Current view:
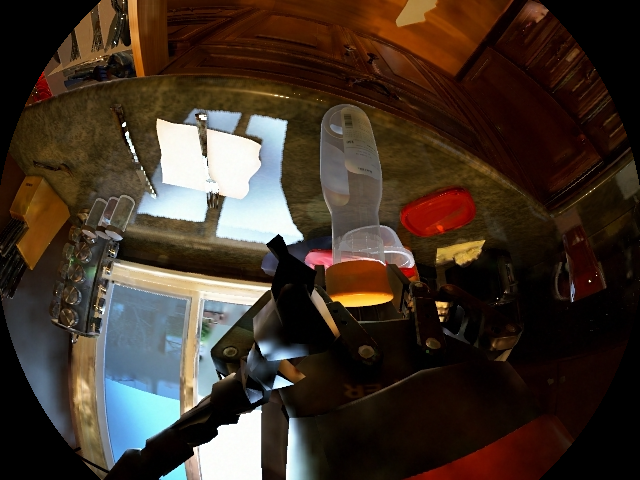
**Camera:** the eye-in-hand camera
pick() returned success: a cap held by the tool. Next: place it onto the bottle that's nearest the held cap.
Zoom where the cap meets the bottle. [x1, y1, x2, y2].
[310, 220, 420, 330]
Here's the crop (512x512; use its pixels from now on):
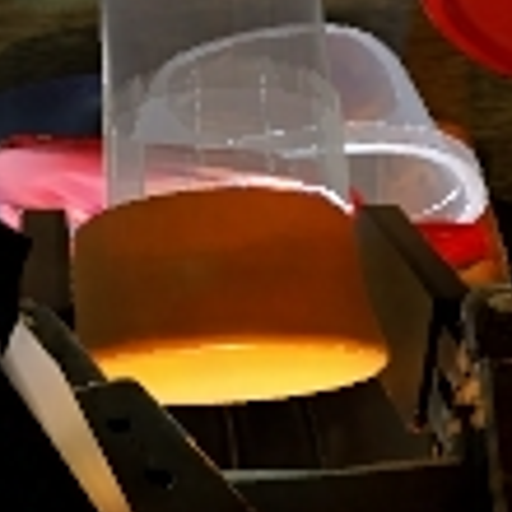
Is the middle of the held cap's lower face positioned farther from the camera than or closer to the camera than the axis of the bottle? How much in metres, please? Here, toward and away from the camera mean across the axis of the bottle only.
Can't tell exactly from this view: probably between 0.0110 m closer and 0.0000 m. A closer look or another angle would help.
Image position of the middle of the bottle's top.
(228, 222)
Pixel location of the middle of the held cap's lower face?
(213, 235)
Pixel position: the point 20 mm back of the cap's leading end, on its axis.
(219, 357)
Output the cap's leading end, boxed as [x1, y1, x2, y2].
[73, 186, 351, 273]
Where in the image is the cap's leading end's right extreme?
(352, 224)
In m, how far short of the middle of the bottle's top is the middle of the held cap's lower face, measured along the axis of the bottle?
0.0029 m
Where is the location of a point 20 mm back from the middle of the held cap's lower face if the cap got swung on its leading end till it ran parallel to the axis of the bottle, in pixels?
(218, 357)
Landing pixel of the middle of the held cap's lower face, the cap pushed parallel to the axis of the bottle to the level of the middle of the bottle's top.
(212, 217)
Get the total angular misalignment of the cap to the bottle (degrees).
1°
